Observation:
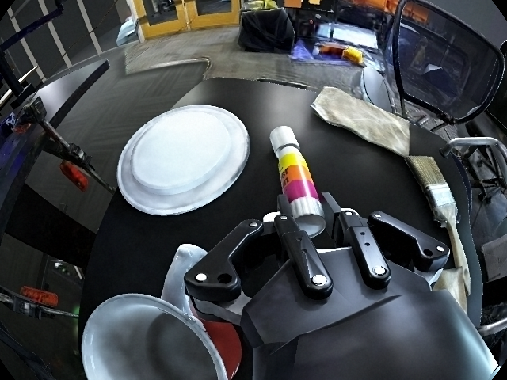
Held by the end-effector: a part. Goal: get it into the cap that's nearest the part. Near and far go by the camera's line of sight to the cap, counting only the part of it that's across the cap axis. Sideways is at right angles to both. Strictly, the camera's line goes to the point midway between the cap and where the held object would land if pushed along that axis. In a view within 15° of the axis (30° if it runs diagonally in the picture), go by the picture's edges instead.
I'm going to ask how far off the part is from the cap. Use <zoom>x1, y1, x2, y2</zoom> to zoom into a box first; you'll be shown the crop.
<zoom>240, 120, 380, 260</zoom>
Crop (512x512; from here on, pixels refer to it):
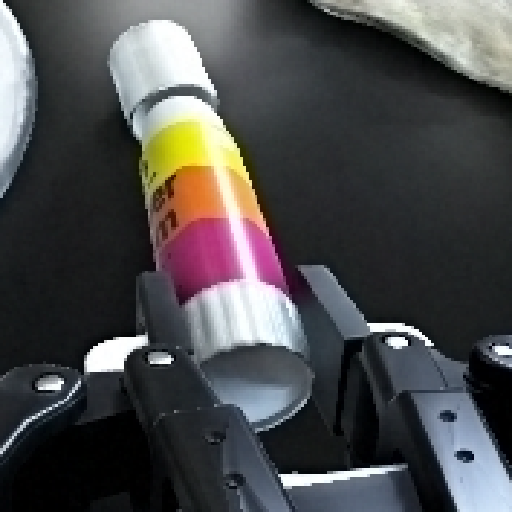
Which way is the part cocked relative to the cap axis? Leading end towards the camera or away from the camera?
Away
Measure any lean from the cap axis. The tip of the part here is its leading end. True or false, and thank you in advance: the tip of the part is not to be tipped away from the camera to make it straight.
True
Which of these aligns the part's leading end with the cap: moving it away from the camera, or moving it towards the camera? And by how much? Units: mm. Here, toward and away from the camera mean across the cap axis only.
Away, 3.0 mm
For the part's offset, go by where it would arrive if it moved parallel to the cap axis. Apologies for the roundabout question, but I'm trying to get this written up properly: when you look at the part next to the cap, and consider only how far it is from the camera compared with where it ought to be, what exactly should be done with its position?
Move it farther from the camera
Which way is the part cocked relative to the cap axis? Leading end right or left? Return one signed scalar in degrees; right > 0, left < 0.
2
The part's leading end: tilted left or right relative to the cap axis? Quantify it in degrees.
Right, 2°
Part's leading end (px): (180, 128)
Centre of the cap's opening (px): (174, 115)
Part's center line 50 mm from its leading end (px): (206, 224)
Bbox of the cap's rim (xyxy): [132, 84, 215, 143]
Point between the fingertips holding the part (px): (229, 310)
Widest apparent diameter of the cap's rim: 86 px
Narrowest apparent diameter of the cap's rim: 53 px
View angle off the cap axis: 52°
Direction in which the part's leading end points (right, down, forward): [0.00, -0.63, 0.77]
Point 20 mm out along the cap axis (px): (192, 163)
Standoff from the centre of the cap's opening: 8.2 mm
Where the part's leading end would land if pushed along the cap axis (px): (172, 109)
